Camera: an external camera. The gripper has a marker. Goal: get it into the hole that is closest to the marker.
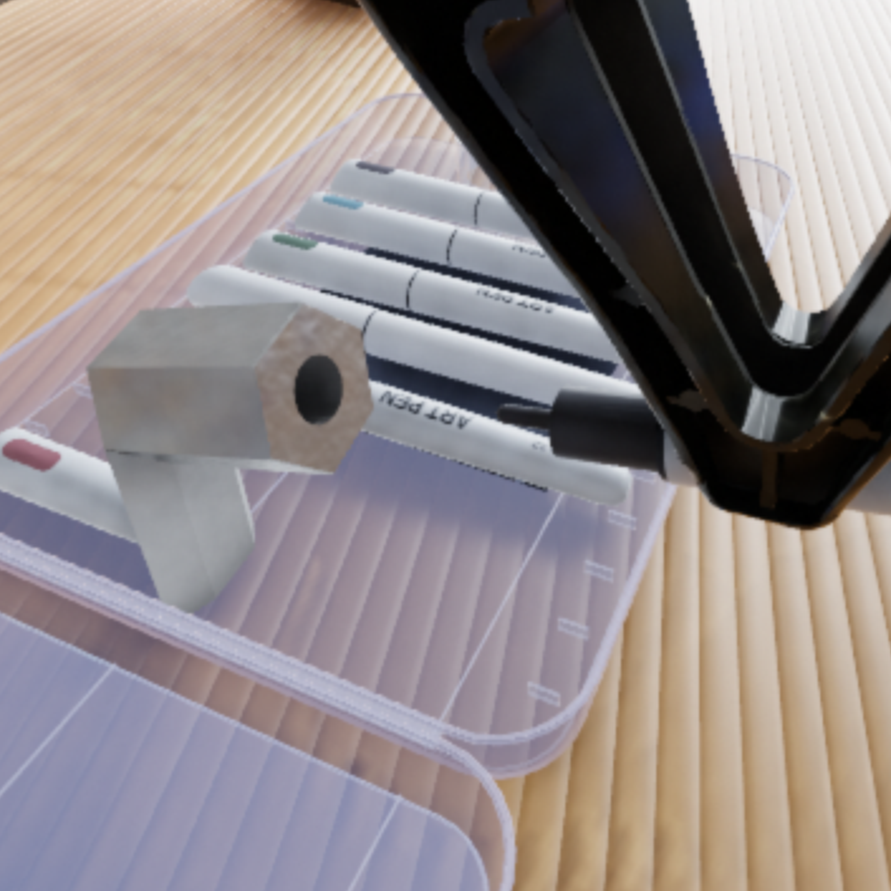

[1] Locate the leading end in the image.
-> (497, 413)

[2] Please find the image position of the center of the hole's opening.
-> (319, 389)

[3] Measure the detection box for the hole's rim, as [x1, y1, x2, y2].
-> [294, 354, 342, 424]

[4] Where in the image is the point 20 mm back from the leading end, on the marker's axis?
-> (642, 430)

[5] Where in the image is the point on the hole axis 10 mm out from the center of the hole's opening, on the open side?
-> (372, 390)

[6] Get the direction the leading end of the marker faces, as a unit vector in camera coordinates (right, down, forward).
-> [-0.91, -0.05, 0.41]

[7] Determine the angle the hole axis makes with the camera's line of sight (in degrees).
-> 48°

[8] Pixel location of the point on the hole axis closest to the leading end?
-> (502, 391)

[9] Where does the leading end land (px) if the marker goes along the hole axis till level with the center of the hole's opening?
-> (313, 408)

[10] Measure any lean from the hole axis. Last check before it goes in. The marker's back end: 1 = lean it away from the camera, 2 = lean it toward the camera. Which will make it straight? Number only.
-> 2

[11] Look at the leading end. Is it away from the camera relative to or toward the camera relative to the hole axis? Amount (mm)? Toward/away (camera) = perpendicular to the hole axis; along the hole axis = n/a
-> Toward, 1.0 mm

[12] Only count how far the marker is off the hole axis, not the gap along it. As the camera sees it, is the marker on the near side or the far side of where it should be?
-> the near side

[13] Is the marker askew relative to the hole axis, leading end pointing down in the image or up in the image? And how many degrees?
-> Up, 5°

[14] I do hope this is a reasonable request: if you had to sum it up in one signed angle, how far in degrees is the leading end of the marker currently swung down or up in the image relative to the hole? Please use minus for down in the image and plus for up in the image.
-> +5°
